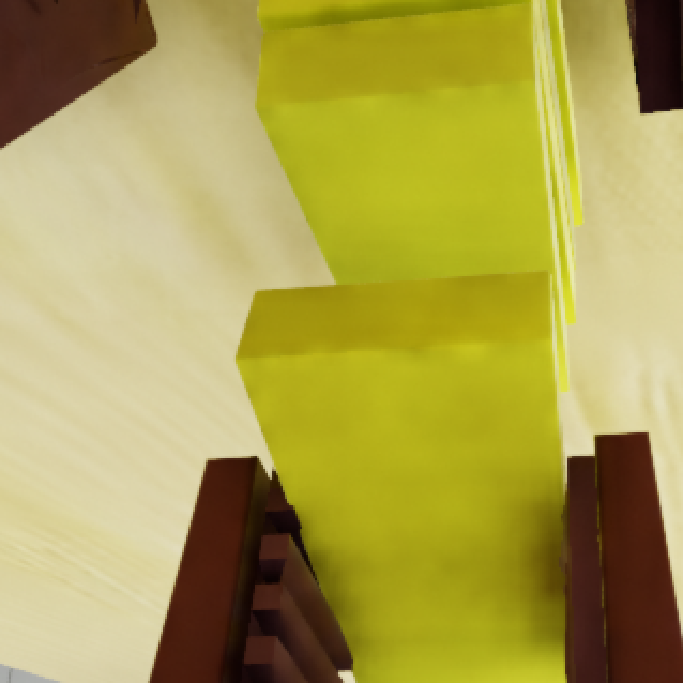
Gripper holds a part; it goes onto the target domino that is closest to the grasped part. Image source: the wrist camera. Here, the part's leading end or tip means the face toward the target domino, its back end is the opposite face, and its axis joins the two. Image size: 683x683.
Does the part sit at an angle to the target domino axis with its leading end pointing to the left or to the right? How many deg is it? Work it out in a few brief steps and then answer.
Leading end at (446, 504)
10 mm back along its center line: (438, 601)
If it were straight, that would be at (445, 621)
The difference has a component of 6.6 px to the left
At about 12.83 px/mm, that's 6.6 / 12.83 = 0.5 mm
Its back end leans asin(0.5 / 10) = 3° that way, so its leading end points to the right
Final answer: 3° right
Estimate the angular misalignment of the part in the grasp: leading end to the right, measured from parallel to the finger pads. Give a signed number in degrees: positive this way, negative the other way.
0
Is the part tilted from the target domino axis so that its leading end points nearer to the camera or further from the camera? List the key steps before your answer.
If it were straight, the part would be seen about 68° from end-on
It's seen about 48° from end-on
Its back end leans 68 - 48 = 20° nearer to the camera, so its leading end points further from the camera
Final answer: further
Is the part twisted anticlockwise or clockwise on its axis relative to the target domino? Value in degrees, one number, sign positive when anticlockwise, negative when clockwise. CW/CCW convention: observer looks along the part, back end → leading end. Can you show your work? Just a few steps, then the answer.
Across its leading end, its midline runs from (328, 510) to (567, 498)
Matched to the target domino, that would run from (328, 511) to (567, 497)
So it's rolled about 1° clockwise
Final answer: -1
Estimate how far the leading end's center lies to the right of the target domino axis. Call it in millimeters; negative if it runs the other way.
0.3
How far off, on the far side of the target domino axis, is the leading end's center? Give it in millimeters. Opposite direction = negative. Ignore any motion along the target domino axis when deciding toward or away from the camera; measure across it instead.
0.5
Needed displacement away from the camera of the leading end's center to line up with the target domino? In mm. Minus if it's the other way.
-0.5
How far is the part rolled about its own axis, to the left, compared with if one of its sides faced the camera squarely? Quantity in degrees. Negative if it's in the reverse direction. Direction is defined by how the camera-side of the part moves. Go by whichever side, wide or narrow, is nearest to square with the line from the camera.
11
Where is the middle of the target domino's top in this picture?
(445, 281)
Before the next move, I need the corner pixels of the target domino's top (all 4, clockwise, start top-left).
(248, 107), (537, 78), (572, 393), (388, 405)
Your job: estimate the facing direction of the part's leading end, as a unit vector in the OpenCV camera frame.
[0.03, -0.75, 0.66]
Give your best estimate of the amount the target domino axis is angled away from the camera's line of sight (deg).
55
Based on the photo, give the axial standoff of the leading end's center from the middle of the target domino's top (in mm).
21.6
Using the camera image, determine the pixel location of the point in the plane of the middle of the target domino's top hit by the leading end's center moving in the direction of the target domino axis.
(448, 284)
